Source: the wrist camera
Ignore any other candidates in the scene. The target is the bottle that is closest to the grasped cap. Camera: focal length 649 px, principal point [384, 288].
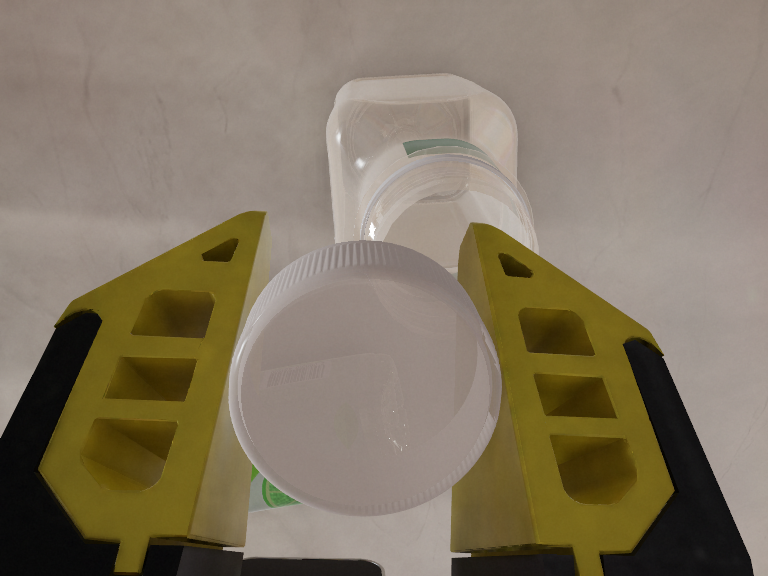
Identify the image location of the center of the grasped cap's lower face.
[364, 359]
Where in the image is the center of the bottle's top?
[455, 265]
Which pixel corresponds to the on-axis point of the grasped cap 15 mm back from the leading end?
[366, 399]
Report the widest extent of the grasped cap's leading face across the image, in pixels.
243 px
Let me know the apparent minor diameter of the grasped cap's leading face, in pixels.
225 px
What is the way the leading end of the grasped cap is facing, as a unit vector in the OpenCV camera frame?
[-0.05, -0.28, 0.96]
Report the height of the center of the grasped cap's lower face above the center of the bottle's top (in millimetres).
32.7 mm
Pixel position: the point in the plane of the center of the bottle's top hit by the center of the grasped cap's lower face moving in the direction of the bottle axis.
[362, 285]
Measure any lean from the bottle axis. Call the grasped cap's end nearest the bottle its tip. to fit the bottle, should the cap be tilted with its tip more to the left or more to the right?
right
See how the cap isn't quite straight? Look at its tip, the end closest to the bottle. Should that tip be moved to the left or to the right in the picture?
Right
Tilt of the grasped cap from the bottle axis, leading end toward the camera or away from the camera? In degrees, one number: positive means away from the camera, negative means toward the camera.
+5.5
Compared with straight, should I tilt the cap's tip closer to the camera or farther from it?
Closer to the camera.
